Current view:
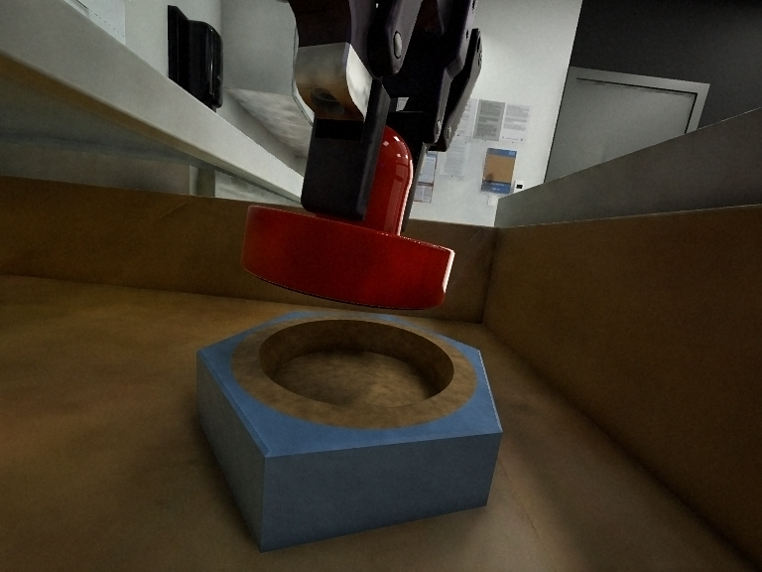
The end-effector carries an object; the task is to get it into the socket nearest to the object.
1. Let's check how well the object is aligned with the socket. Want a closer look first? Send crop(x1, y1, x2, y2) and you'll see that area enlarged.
crop(140, 140, 560, 560)
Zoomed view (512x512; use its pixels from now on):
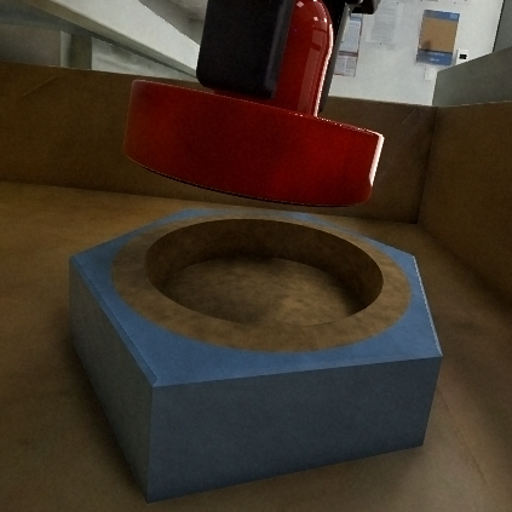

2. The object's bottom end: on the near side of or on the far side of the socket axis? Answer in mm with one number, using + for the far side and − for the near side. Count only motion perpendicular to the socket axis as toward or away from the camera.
0.7

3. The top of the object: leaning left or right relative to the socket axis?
Right

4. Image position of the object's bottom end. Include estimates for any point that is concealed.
(252, 171)

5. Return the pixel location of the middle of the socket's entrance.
(267, 255)

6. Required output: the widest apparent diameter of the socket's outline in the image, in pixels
240

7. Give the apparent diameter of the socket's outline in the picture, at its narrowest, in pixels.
106

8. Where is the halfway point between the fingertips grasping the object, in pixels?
(268, 104)

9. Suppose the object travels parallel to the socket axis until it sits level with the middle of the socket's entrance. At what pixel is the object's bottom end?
(244, 252)
